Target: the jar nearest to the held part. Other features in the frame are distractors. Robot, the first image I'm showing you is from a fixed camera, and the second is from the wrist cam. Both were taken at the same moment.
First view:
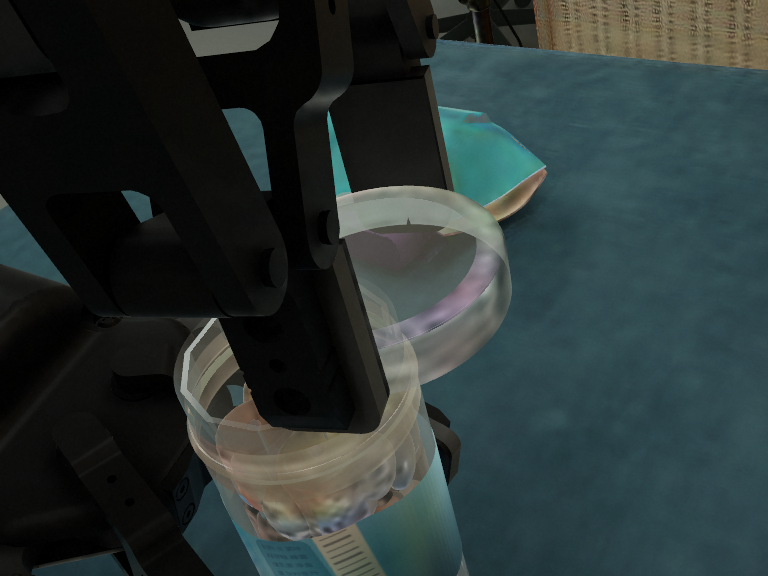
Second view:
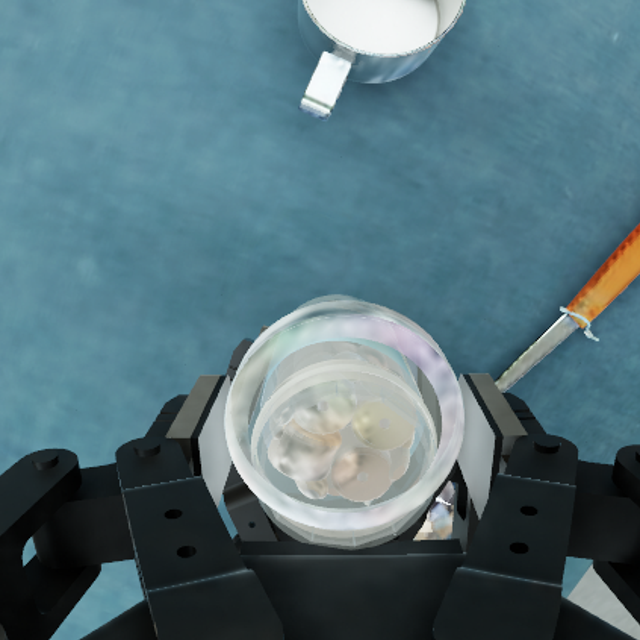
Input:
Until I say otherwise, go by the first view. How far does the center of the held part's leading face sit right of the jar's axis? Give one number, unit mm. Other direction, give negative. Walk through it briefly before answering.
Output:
Leading end at (377,301), jar at (284,347)
Gap along the axis ≈ 11.7 mm
Pushed straight on, it lands at (389,343)
Its miss has a component of 100.5 px right
Scale that way ≈ 4.59 px/mm
Offset = 100.5 / 4.59 = 21.9 mm
Answer: 21.9

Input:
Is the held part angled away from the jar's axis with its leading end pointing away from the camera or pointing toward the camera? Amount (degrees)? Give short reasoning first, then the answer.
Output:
If it were straight, the held part would be seen about 53° from end-on
It's seen about 53° from end-on
Its tail end leans 53 - 53 = 0°
Answer: 0°

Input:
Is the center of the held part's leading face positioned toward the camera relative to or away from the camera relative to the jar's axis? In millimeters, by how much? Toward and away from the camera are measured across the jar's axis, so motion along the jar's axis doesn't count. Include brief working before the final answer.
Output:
The first view: leading end at (377,301), jar at (284,347)
The second view: leading end at (344,412), jar at (348,474)
Let g be the gap along the axis, d the offset away from the first view's camera, and s the offset to the right in the first view
s ≈ 21.9 mm
In the first view it looks 1.7 mm out along the axis: 0.79 g + 0.62 d - 0.04 s = 1.7
In the second view it looks 0.1 mm across the axis (right is positive): -0.9 d - 0.43 s = 0.1
Solving: g = 11.6 mm, d = -10.6 mm
Answer: 10.6 mm toward

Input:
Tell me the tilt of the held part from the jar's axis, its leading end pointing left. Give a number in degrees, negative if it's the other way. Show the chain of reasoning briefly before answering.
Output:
Leading end at (377,301)
10 mm back along its center line: (366,263)
If it were straight, that would be at (365,263)
The difference has a component of 0.4 px right
At about 5.0 px/mm, that's 0.4 / 5.0 = 0.1 mm
Its tail end leans asin(0.1 / 10) = 1° that way, so its leading end points left
Answer: 1

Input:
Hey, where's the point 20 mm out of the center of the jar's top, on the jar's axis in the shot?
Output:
(256,277)

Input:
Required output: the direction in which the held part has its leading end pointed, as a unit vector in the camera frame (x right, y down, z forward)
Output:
[0.21, 0.78, 0.59]

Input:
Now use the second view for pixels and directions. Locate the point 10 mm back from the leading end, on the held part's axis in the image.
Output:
(345,429)

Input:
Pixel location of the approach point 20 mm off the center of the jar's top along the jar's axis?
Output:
(351,514)

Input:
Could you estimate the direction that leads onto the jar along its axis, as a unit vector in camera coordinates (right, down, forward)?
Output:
[-0.02, -0.33, 0.95]

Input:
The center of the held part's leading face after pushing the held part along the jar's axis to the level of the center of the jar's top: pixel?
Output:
(343,393)

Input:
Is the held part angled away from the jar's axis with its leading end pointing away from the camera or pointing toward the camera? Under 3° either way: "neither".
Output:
neither

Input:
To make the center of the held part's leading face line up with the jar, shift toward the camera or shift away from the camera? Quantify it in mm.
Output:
24.3 mm away

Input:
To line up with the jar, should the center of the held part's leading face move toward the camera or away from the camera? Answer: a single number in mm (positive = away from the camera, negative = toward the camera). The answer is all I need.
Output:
24.3
